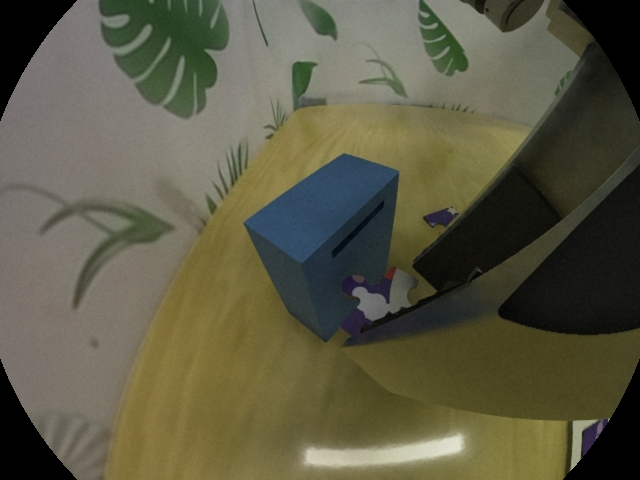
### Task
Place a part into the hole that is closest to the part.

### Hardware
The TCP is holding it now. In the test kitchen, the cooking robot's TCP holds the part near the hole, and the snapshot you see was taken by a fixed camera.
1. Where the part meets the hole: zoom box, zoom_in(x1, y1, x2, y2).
zoom_in(220, 170, 460, 410)
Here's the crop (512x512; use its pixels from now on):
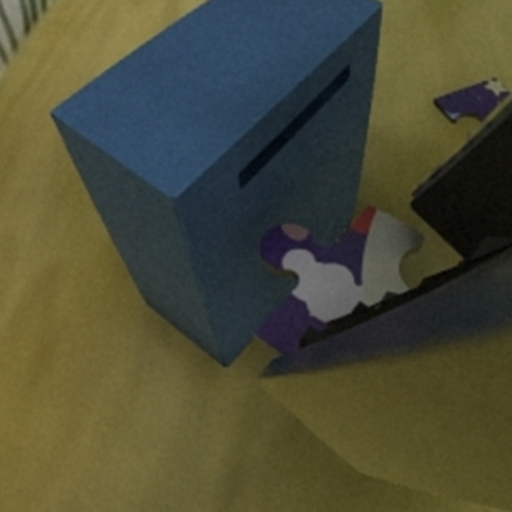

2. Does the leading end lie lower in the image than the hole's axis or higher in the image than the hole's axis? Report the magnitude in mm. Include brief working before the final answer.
Leading end at [266, 236], hole at [301, 120]
Gap along the axis ≈ 3.2 mm
Pushed straight in, it lands at [251, 226]
Its miss has a component of 117.2 px toward the bottom of the picture
Scale that way ≈ 6.05 px/mm
Offset = 117.2 / 6.05 = 19.4 mm
Answer: 19.4 mm lower

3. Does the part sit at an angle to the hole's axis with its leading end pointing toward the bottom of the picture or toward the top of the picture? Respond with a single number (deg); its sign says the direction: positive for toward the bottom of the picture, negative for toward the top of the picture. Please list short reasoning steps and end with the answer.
Leading end at [266, 236]
20 mm back along its center line: [366, 298]
If it were straight, that would be at [367, 299]
The difference has a component of 1.5 px toward the top of the picture
At about 6.51 px/mm, that's 1.5 / 6.51 = 0.2 mm
Its back end leans asin(0.2 / 20) = 1° that way, so its leading end points toward the bottom of the picture
Answer: 1

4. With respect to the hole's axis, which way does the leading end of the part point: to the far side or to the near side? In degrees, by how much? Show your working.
If it were straight, the part would be seen about 69° from end-on
It's seen about 65° from end-on
Its back end leans 69 - 65 = 4° to the near side, so its leading end points to the far side
Answer: 4 degrees to the far side

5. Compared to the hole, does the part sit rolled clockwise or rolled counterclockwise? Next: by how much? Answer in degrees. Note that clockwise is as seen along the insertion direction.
2 degrees clockwise

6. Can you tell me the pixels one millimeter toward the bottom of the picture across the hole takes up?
6.1

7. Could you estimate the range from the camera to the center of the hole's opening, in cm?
8.2 cm

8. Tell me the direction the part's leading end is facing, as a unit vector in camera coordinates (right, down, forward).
[-0.71, -0.40, 0.58]

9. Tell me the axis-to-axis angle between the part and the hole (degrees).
5
